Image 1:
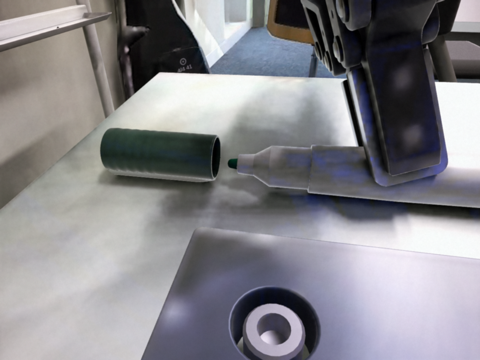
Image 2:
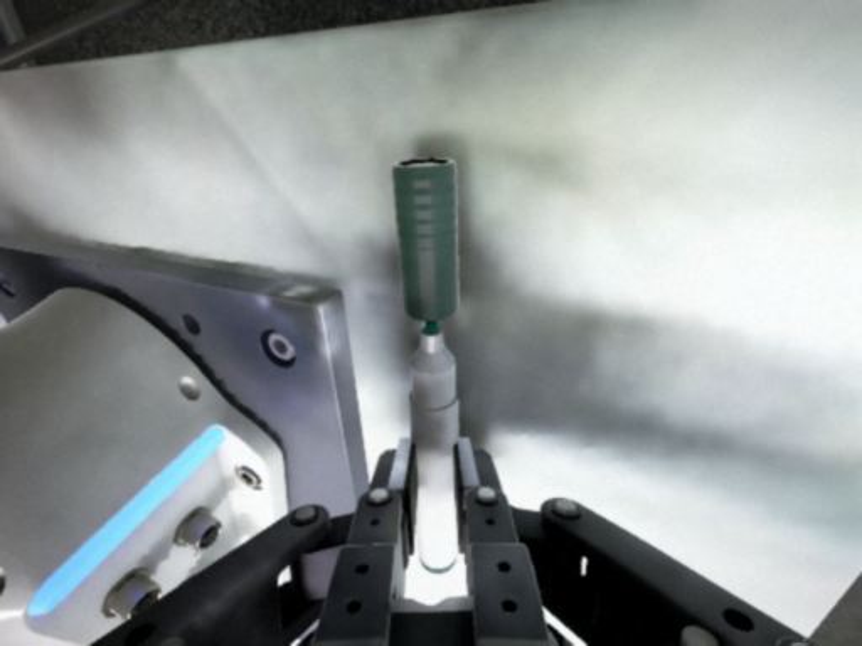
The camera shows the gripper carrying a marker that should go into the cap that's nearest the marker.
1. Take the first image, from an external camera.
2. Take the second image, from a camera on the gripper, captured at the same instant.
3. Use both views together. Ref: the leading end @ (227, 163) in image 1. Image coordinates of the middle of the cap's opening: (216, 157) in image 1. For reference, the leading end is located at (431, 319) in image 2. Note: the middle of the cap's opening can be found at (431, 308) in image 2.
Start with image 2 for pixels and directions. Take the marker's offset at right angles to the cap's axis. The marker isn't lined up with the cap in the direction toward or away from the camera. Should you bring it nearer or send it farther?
Nearer

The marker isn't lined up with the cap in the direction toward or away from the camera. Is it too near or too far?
Too far

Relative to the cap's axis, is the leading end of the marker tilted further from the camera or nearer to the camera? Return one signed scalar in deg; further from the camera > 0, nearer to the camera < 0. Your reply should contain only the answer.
+1

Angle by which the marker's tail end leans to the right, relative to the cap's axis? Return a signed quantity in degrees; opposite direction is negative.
-1

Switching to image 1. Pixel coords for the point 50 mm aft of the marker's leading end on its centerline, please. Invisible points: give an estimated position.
(367, 172)

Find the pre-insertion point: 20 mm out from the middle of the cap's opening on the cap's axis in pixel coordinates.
(269, 161)

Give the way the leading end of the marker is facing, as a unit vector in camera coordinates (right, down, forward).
[-0.98, -0.08, 0.16]

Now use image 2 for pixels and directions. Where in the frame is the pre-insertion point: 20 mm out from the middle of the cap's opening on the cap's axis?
(433, 362)

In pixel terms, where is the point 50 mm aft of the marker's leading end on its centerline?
(434, 437)

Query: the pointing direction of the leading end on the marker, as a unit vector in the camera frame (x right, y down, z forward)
[-0.02, -0.88, -0.47]

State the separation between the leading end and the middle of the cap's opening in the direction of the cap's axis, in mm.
4.6 mm

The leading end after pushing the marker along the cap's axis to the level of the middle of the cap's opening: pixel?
(430, 306)

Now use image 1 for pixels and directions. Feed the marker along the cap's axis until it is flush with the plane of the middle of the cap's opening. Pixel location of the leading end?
(216, 162)

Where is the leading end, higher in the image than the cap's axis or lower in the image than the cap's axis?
lower

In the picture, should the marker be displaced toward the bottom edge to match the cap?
No
